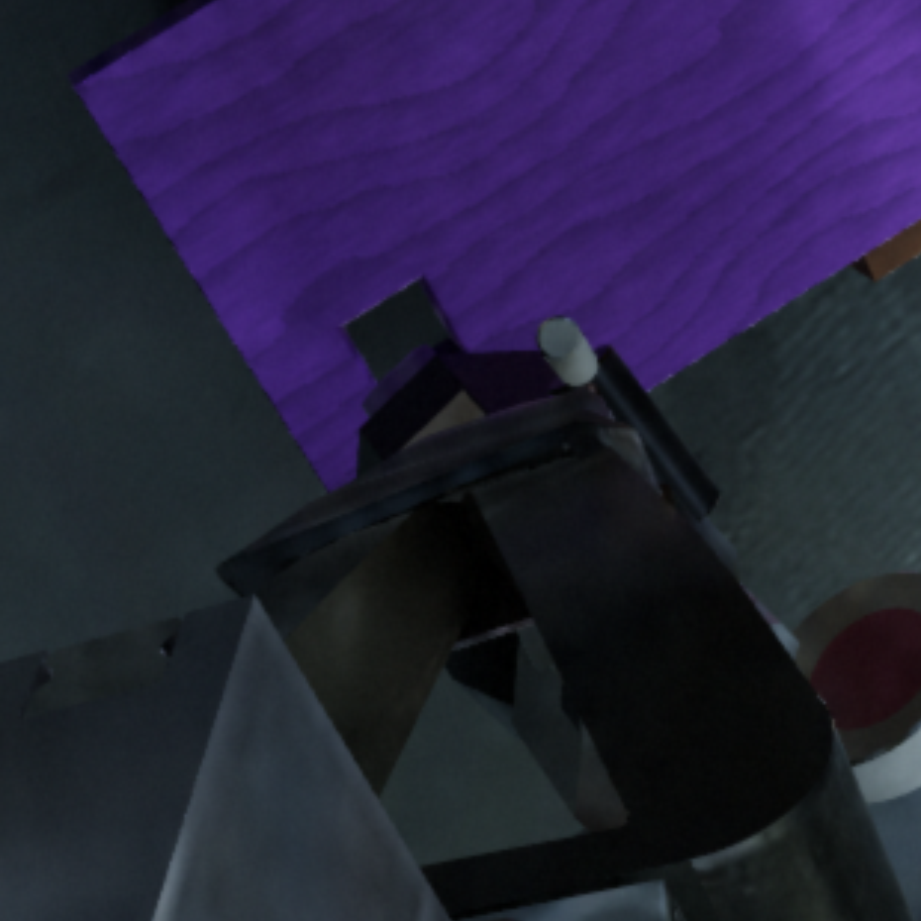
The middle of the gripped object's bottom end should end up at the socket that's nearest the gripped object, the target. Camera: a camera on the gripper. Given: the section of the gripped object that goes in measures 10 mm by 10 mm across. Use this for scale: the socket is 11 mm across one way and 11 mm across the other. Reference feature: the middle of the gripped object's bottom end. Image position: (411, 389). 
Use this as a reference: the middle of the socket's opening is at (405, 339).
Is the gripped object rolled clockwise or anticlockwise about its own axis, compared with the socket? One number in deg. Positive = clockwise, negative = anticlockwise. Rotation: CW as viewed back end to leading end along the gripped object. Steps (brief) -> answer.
Across its leading end, its midline runs from (385, 414) to (436, 365)
Matched to the socket, that would run from (380, 409) to (441, 371)
So it's rolled about 13° anticlockwise
So: -13
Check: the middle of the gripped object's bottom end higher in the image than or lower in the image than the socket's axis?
Higher
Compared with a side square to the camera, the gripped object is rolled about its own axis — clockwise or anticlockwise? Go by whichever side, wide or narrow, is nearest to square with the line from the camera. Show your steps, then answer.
Across its leading end, its midline runs from (385, 414) to (436, 365)
Square to the camera, that would run from (383, 412) to (438, 367)
So it's rolled about 5° anticlockwise
So: Anticlockwise
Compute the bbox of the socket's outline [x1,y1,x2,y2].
[342, 276, 466, 401]
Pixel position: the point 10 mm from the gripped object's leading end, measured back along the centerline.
(437, 421)
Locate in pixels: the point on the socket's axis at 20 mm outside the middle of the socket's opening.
(452, 395)
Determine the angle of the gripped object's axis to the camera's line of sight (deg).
26
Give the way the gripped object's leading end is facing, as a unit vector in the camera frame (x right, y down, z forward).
[-0.27, -0.35, 0.90]
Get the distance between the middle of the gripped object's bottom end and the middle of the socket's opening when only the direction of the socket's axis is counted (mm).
21.2
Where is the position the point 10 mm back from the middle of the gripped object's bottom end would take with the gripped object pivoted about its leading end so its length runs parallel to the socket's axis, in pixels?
(436, 421)
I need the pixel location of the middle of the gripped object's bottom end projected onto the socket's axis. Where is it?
(455, 399)
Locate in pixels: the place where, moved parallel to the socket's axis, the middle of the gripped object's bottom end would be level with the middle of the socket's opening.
(363, 330)
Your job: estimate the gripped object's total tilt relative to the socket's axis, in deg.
0
